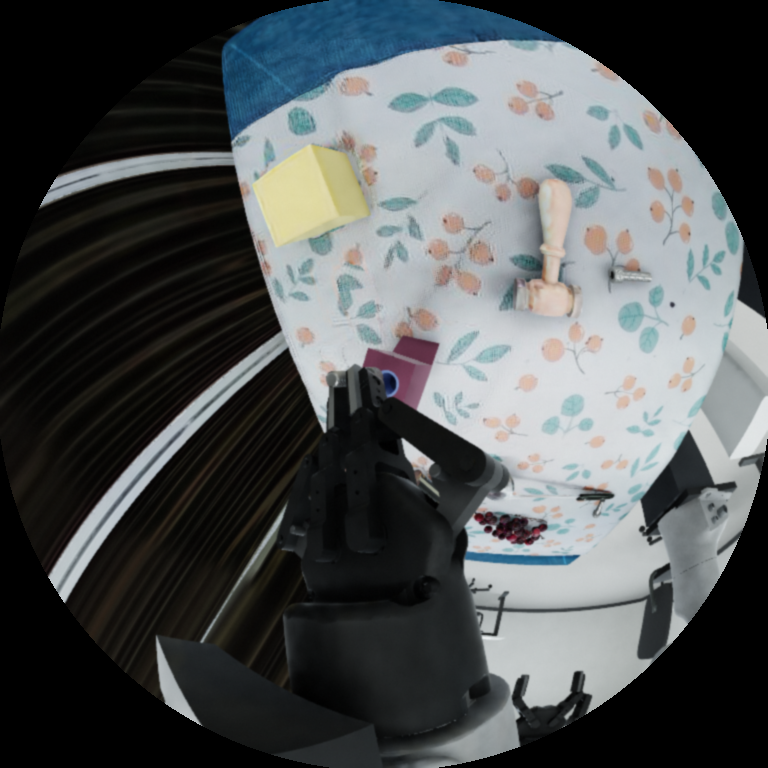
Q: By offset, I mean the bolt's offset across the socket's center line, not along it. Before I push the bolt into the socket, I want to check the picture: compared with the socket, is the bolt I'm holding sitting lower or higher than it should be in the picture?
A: higher

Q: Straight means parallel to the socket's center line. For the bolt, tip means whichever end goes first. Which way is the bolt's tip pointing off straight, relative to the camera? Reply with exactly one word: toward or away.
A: toward

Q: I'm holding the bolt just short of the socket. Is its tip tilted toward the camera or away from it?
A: Toward the camera.

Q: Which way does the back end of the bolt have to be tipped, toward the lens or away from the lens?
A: Toward the lens

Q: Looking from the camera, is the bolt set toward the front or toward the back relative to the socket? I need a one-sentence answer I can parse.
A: It is set toward the back.

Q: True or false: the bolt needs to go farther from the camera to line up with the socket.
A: False

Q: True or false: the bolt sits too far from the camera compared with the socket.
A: True
